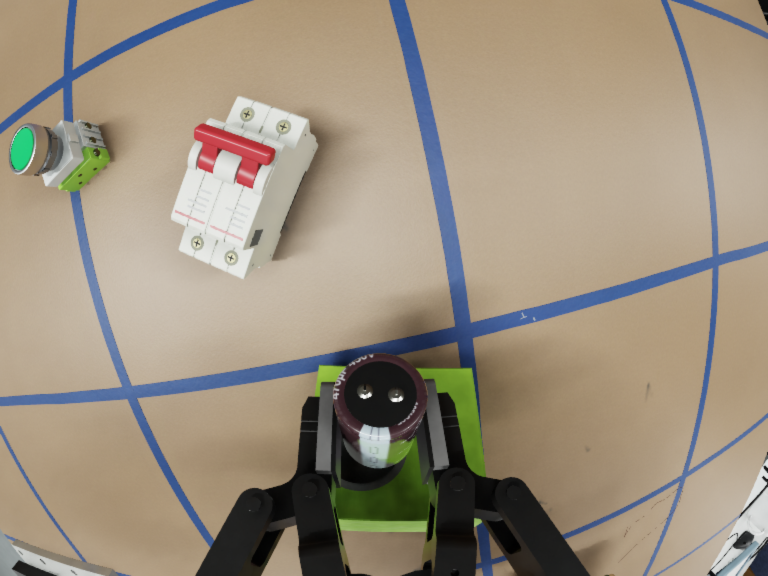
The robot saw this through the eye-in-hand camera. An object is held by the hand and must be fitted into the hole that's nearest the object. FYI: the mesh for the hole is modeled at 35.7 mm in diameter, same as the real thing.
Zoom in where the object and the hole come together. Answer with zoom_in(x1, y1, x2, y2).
zoom_in(270, 310, 480, 520)
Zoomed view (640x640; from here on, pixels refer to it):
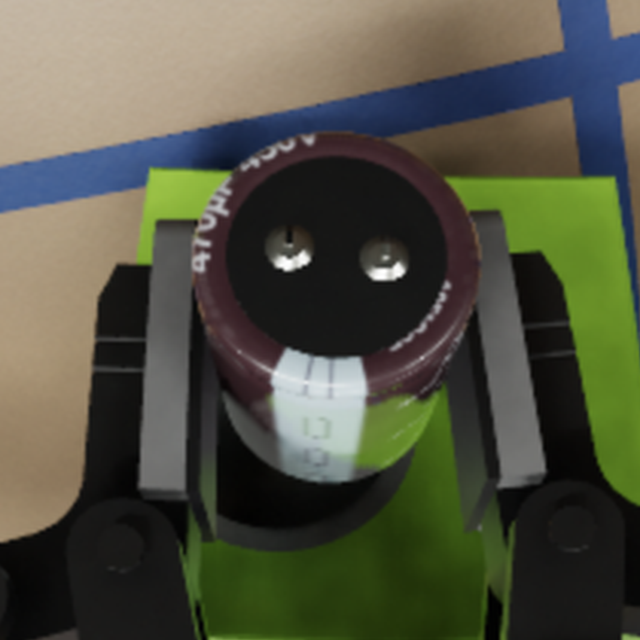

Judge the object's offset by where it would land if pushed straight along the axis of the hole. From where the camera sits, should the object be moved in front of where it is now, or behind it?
in front

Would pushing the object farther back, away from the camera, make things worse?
Yes

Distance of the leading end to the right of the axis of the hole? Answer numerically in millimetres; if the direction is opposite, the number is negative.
+7.9

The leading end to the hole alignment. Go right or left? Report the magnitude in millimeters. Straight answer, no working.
7.9 mm left

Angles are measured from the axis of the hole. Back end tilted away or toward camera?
toward

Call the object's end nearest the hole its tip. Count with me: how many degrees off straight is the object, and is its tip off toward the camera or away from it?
6.7 degrees, away from the camera.
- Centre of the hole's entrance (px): (277,420)
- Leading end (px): (329,383)
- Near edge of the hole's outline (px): (281,529)
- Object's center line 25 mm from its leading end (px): (332,329)
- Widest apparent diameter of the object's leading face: 210 px
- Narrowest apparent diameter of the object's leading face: 196 px
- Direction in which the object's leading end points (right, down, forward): [-0.03, 0.63, 0.78]
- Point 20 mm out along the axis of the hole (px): (272,370)
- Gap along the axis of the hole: 11.9 mm
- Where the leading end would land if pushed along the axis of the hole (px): (328,412)
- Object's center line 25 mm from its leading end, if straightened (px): (330,308)
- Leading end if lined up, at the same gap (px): (275,391)
